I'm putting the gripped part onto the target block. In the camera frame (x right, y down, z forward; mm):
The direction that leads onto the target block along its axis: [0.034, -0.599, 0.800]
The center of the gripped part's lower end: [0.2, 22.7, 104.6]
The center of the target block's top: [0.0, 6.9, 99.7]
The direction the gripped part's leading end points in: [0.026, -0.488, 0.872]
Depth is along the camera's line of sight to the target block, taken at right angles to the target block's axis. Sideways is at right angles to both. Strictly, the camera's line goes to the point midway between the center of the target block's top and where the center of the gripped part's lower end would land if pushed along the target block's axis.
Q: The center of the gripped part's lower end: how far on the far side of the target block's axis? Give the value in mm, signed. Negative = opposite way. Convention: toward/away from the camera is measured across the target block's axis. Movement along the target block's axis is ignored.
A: +15.6

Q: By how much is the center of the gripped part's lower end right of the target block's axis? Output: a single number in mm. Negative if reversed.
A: +0.9

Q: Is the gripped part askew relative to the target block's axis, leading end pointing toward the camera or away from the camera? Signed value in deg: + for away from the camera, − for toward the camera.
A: +8

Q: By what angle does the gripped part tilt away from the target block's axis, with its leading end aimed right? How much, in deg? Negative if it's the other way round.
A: 0
